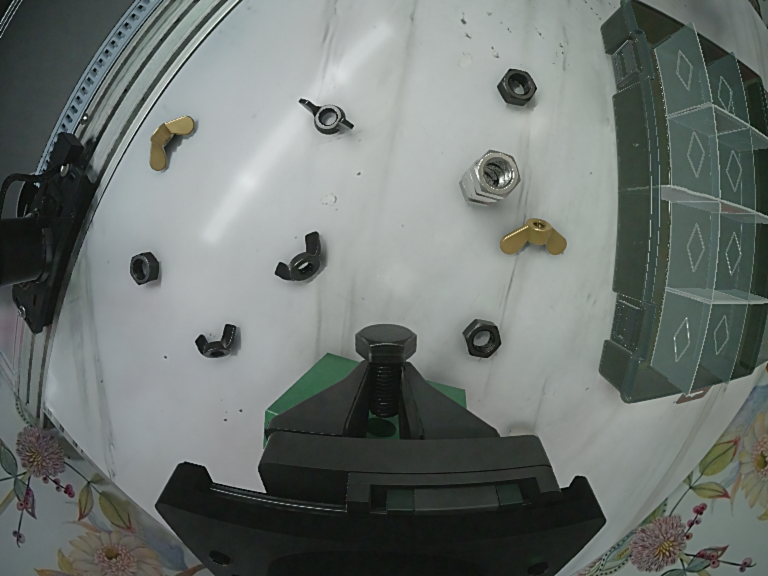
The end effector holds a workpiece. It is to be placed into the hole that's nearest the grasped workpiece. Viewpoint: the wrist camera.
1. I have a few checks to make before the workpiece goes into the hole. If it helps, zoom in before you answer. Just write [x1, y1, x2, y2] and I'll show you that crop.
[320, 310, 480, 470]
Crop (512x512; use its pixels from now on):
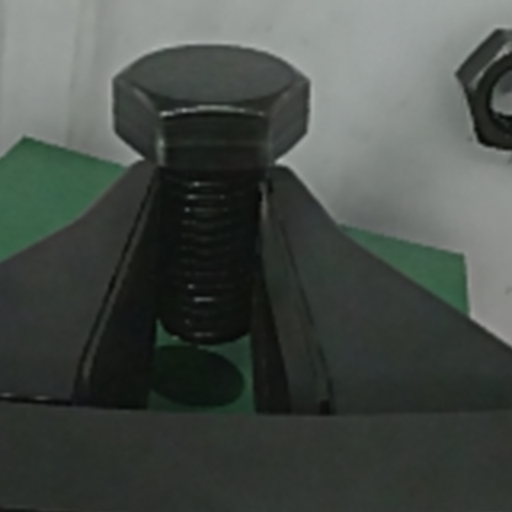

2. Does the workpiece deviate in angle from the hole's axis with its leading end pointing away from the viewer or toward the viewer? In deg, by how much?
4 degrees away

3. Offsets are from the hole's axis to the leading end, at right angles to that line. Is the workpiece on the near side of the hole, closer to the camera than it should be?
Yes

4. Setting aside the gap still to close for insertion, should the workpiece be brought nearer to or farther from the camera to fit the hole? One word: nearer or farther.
farther
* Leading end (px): (209, 321)
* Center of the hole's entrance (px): (192, 375)
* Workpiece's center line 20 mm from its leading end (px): (211, 202)
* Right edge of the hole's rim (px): (245, 387)
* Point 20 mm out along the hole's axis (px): (220, 266)
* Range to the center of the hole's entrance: 16.9 cm
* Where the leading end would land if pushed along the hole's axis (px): (193, 383)
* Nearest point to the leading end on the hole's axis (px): (208, 312)
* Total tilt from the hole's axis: 12 degrees
